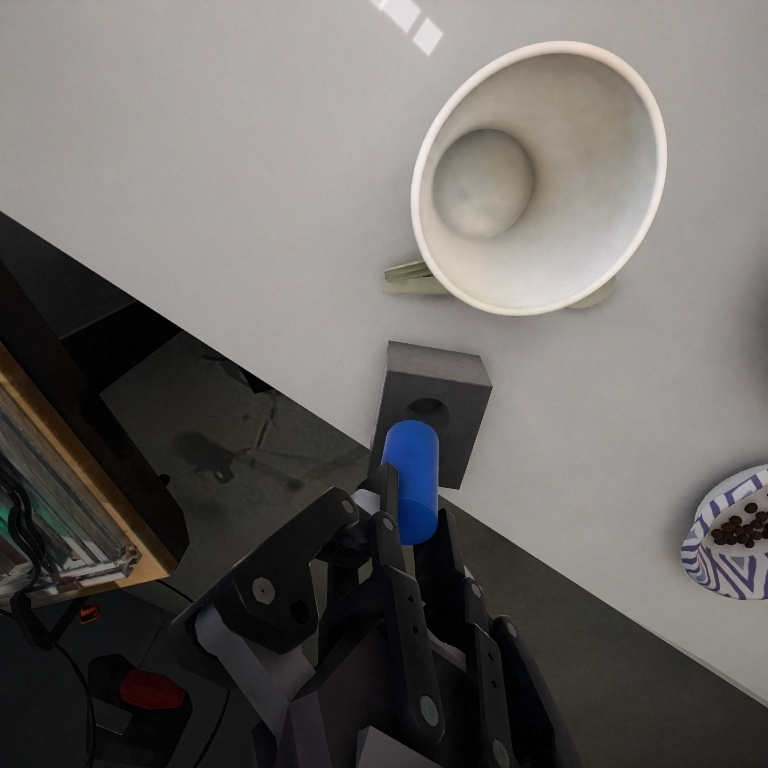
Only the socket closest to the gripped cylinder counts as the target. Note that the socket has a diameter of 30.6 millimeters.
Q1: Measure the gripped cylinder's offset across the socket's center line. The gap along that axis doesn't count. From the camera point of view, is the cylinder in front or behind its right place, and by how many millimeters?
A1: In front, 7.2 mm
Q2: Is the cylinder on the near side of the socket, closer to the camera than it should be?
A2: Yes
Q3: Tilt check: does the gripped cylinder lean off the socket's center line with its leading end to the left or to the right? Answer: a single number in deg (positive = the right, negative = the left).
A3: 5
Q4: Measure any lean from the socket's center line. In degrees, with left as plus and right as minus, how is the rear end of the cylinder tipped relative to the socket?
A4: +5°
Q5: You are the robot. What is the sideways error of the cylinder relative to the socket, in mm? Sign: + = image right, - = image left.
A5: -9.6 mm
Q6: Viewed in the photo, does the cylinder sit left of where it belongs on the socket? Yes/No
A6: Yes
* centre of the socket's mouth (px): (426, 418)
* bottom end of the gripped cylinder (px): (412, 441)
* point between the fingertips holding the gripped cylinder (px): (405, 499)
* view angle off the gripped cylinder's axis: 37 degrees
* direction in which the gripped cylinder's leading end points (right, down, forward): [0.12, -0.49, 0.87]
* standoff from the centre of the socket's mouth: 34.8 mm
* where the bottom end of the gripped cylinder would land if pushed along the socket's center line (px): (410, 409)
